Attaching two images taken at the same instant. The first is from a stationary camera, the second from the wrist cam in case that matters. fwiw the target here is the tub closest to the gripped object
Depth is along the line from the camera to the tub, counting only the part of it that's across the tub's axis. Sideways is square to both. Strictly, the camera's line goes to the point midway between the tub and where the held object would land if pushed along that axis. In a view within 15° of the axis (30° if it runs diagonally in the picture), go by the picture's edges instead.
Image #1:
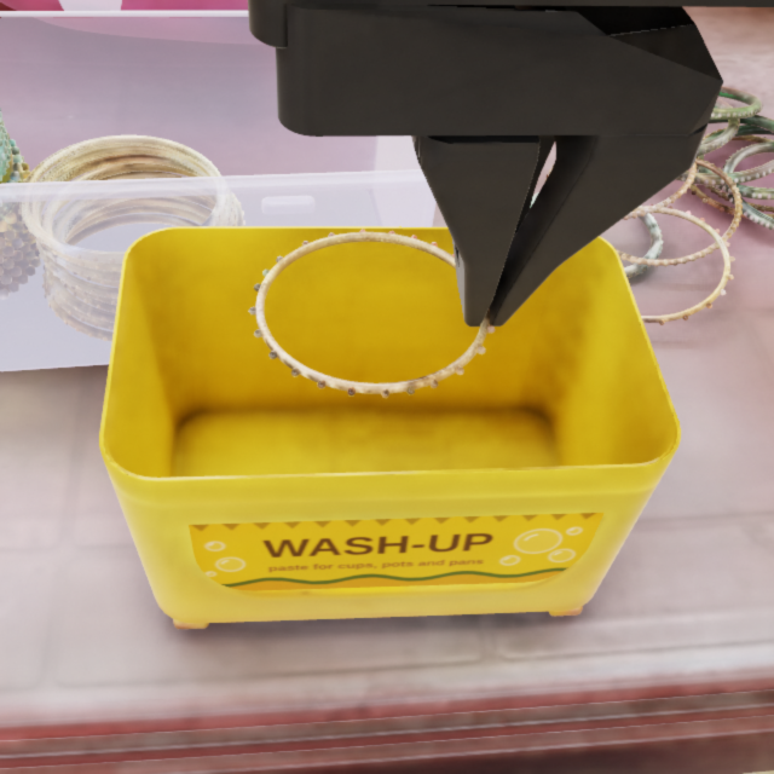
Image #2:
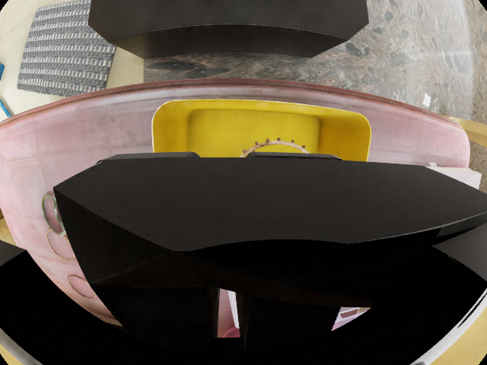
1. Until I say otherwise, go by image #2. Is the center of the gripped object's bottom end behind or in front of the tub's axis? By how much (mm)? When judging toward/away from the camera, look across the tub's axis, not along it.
Behind, 6 mm
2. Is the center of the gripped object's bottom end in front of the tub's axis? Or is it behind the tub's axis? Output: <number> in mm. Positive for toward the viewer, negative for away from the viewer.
-6
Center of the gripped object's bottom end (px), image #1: (373, 310)
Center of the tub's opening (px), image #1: (385, 338)
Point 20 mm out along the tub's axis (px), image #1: (390, 273)
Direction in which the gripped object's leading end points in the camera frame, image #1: [-0.05, 0.69, 0.72]
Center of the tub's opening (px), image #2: (269, 178)
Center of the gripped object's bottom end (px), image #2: (274, 190)
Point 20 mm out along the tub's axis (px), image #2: (277, 193)
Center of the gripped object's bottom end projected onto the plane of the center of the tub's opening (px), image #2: (273, 187)
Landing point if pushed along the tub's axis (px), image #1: (372, 322)
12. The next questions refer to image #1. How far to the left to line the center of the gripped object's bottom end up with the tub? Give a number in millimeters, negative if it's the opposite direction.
-3
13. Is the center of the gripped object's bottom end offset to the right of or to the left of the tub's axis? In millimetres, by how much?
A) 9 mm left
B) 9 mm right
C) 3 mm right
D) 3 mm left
D
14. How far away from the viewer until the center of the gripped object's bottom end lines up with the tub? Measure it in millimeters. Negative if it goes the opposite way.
-5
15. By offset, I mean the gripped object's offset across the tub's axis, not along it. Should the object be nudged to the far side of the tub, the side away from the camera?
No
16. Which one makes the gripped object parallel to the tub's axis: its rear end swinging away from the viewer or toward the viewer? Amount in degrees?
Toward, 1°
